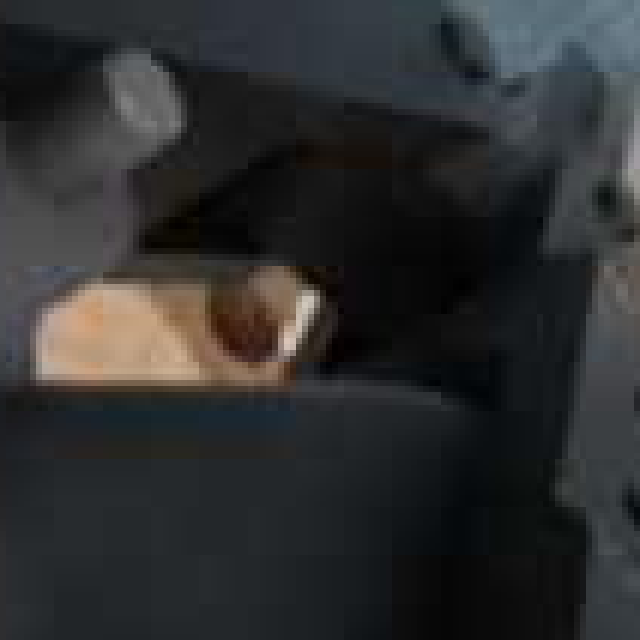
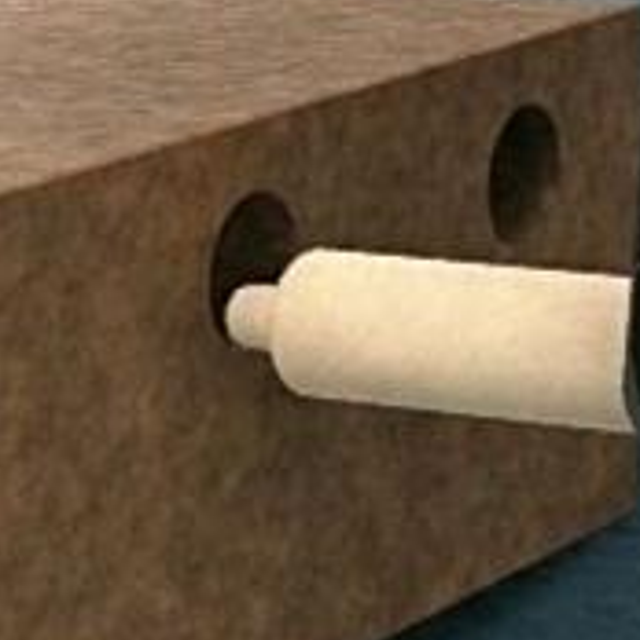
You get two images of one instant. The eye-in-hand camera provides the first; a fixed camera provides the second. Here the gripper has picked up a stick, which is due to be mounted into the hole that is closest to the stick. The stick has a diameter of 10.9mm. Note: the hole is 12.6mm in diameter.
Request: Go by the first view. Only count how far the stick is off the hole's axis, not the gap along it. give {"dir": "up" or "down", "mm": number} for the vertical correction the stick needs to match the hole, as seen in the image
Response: {"dir": "up", "mm": 5.8}
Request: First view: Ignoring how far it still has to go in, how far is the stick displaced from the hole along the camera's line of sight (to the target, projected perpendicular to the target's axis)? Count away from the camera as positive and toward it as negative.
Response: +2.9 mm
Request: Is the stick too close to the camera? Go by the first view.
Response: No.
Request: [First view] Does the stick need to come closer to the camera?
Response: Yes.
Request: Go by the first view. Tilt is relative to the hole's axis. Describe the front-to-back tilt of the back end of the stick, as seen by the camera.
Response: Leaning toward the camera
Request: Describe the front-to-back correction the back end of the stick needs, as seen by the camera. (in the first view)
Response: Leaning away from the camera
